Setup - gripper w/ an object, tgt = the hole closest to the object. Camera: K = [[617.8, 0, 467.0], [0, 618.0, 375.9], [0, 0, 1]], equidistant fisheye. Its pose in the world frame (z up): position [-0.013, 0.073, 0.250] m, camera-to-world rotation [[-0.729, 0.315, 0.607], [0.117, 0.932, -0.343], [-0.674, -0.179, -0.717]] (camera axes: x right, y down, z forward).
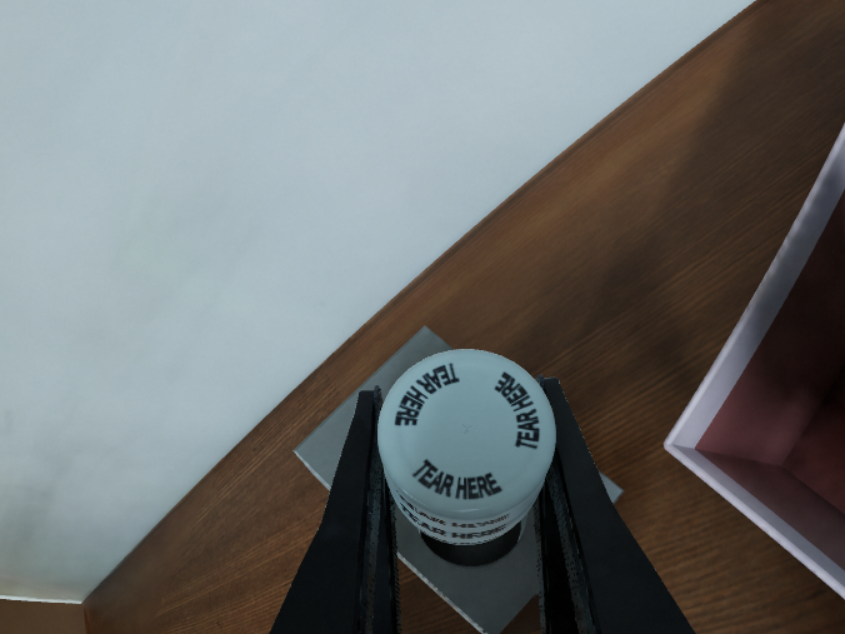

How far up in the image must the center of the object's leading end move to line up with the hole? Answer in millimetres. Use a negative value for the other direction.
3
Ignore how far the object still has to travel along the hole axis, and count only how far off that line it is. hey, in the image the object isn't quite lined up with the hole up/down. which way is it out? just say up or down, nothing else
down
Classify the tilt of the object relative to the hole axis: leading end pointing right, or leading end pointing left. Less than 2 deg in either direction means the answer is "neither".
neither
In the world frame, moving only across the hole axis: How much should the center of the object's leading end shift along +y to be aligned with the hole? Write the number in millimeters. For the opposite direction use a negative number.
-2
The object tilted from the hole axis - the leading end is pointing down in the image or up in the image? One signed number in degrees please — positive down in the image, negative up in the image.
-1
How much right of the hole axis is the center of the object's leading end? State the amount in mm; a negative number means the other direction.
-2
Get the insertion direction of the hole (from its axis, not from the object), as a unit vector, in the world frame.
[0.69, 0.07, -0.72]
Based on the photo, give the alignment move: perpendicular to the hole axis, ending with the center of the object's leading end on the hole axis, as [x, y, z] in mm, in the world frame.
[-1.7, -2.4, -1.9]
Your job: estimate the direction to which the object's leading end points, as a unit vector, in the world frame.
[0.70, 0.05, -0.72]
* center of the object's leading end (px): [464, 474]
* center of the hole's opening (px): [471, 511]
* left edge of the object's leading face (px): [392, 473]
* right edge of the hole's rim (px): [526, 510]
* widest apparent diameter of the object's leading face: 144 px
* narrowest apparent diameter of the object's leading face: 138 px
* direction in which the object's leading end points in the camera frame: [-0.02, 0.39, 0.92]
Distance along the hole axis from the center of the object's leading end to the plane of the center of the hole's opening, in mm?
Hard to tell when looking along the axis: about 47 to 67 mm. A look from the side would help.
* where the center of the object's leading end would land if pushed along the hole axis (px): [463, 519]
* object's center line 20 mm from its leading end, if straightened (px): [464, 447]
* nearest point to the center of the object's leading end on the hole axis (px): [474, 462]
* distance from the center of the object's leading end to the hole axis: 3 mm
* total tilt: 1 deg
